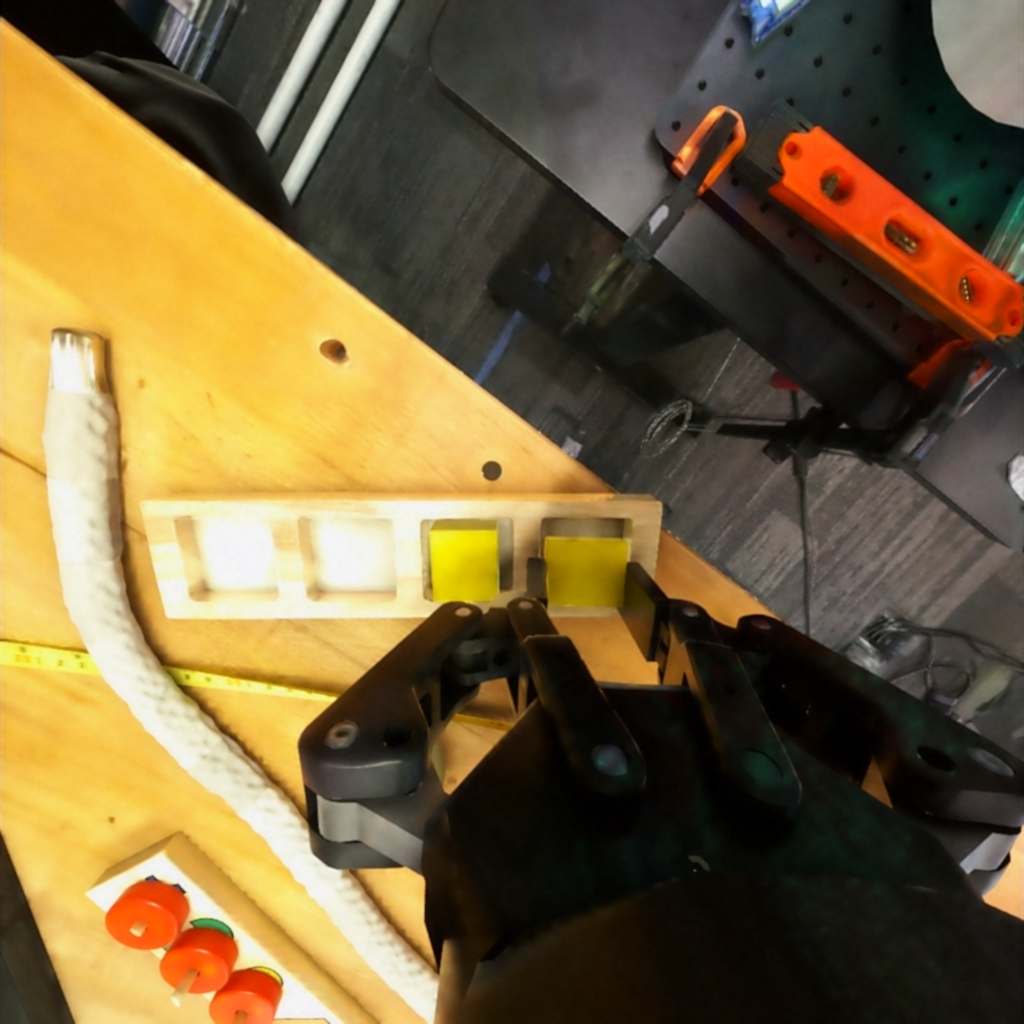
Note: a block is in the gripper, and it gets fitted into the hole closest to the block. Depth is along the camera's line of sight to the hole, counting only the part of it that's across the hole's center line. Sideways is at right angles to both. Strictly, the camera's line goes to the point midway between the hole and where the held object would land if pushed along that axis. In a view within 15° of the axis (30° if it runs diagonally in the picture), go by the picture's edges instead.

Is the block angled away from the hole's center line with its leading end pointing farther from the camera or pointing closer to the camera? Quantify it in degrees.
9 deg farther
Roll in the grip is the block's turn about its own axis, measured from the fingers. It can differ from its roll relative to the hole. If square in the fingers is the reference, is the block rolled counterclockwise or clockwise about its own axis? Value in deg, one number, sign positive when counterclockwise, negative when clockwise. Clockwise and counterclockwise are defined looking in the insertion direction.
1
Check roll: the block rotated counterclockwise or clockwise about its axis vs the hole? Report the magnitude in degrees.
1 deg clockwise
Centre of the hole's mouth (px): (584, 560)
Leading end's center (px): (581, 568)
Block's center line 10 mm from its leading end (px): (585, 573)
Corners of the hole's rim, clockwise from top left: (540, 517), (633, 517), (626, 601), (537, 601)
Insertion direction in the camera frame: [-0.02, -0.24, 0.97]
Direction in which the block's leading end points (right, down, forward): [0.00, -0.08, 1.00]
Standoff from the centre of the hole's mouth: 6 mm
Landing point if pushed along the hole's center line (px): (578, 562)
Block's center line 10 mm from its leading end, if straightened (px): (585, 577)
